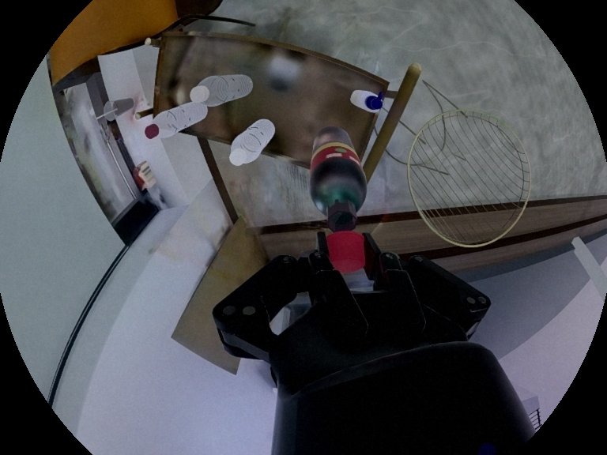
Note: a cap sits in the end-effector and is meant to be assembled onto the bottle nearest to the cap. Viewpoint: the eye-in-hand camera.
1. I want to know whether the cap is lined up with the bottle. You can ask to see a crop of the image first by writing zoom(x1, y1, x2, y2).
zoom(300, 180, 400, 280)
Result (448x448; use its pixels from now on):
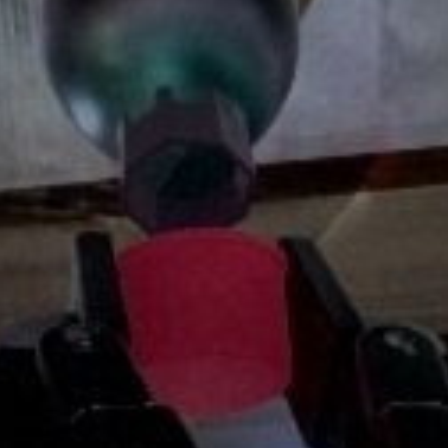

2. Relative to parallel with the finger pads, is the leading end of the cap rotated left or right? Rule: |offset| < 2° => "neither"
neither

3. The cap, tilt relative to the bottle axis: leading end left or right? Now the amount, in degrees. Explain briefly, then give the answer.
Leading end at (195, 277)
20 mm back along its center line: (202, 384)
If it were straight, that would be at (204, 363)
The difference has a component of 3.8 px left
At about 6.19 px/mm, that's 3.8 / 6.19 = 0.6 mm
Its back end leans asin(0.6 / 20) = 2° that way, so its leading end points right
=> 2° right

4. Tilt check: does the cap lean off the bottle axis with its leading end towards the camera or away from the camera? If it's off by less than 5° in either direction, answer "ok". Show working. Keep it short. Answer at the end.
Leading end at (195, 277)
20 mm back along its center line: (202, 384)
If it were straight, that would be at (204, 363)
The difference has a component of 24.4 px away from the camera
At about 4.02 px/mm, that's 24.4 / 4.02 = 6.1 mm
Its back end leans asin(6.1 / 20) = 18° that way, so its leading end points towards the camera
=> towards

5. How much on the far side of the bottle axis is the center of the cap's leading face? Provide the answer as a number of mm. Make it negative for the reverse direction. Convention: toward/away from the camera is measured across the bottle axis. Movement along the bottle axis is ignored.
4.9

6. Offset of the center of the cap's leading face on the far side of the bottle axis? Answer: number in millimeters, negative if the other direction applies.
4.9

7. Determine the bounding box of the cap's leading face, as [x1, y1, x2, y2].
[100, 226, 290, 319]

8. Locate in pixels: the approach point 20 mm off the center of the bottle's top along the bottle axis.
(195, 268)

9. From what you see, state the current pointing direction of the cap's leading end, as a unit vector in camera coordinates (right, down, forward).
[0.03, -0.84, 0.54]

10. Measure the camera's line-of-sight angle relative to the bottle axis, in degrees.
39

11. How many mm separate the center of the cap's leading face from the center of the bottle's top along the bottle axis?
17.1 mm

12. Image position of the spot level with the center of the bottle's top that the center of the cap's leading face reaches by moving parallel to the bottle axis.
(189, 214)
